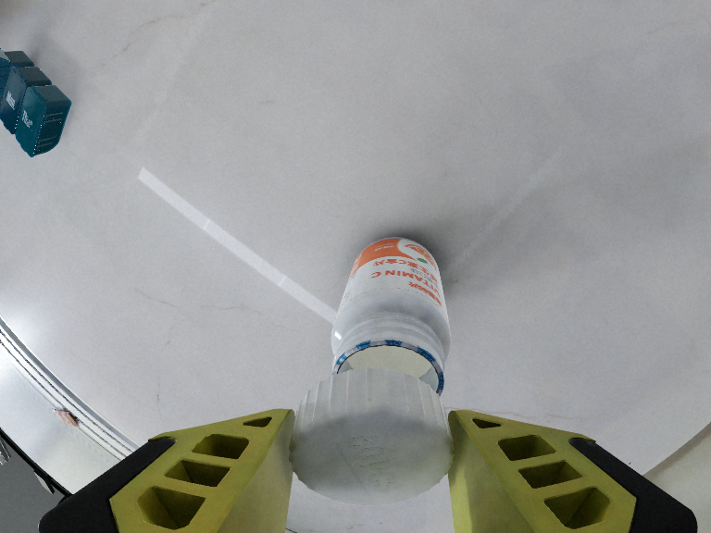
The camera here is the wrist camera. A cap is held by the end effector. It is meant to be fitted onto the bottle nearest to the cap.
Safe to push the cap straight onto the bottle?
Not yet. Tilt the cap's back end 6° to the left and 5° away from the viewer, pivoting on its leading end. Move the cap 3.6 mm to the right. Then slide it straight on.
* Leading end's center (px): (371, 425)
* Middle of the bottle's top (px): (387, 385)
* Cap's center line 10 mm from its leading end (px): (371, 452)
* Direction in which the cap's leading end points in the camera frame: [0.02, -0.35, 0.94]
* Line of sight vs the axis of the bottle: 44°
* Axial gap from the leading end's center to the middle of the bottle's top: 16.0 mm
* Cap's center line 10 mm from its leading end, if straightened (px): (367, 453)
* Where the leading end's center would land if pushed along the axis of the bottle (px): (375, 386)
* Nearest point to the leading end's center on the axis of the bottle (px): (384, 424)
